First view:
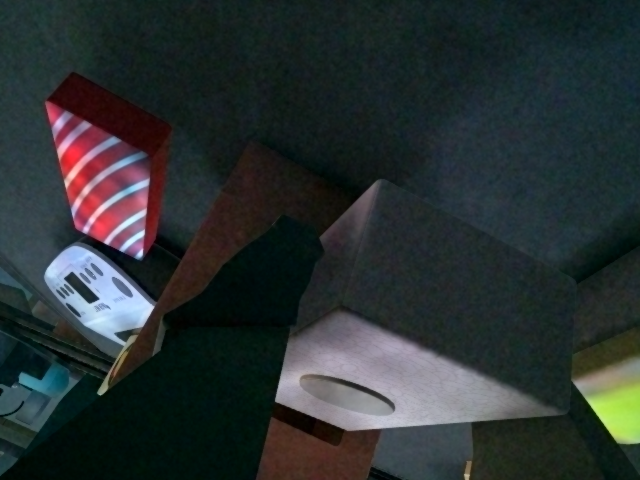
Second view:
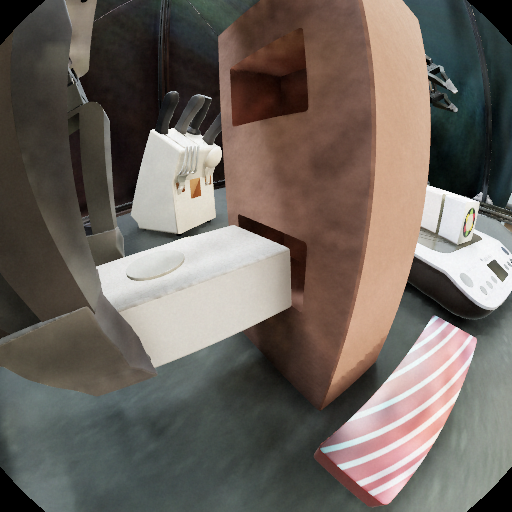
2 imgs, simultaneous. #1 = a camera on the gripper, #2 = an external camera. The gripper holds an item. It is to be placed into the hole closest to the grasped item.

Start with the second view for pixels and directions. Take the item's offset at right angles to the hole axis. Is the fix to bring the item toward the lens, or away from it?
Toward the lens, 2.7 mm.
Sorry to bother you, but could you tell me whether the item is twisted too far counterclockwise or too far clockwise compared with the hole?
Counterclockwise
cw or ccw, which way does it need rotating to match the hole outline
cw
